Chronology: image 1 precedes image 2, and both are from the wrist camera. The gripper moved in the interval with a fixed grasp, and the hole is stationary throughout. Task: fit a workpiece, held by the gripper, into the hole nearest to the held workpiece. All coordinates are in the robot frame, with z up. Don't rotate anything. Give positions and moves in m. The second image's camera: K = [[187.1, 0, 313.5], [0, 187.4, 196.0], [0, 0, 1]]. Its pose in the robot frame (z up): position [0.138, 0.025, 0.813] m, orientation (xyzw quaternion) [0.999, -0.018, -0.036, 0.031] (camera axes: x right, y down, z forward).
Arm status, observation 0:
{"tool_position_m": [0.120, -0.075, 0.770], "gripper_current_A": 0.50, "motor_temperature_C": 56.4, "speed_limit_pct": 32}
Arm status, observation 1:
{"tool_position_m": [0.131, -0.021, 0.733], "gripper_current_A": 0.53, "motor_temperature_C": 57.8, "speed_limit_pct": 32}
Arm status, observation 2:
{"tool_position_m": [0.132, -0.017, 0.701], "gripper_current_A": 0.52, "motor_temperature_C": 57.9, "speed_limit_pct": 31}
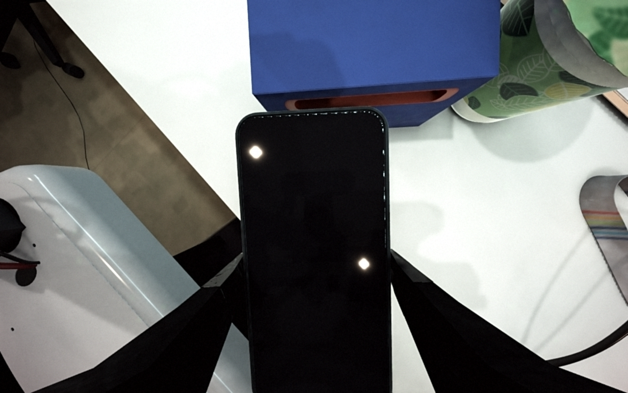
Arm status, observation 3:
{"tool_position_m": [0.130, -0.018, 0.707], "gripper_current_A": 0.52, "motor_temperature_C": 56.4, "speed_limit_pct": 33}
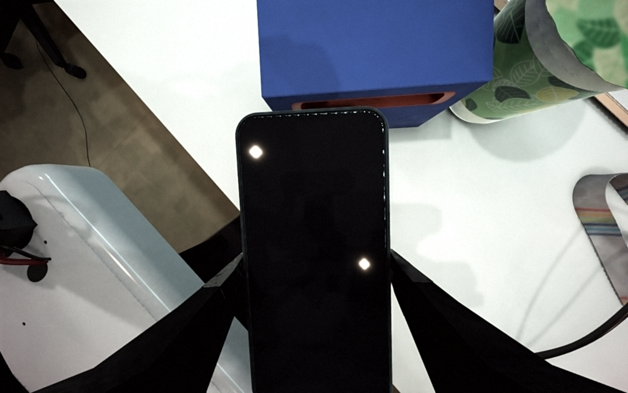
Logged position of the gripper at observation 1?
[0.131, -0.021, 0.733]
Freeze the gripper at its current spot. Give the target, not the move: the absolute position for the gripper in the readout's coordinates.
[0.130, -0.018, 0.707]
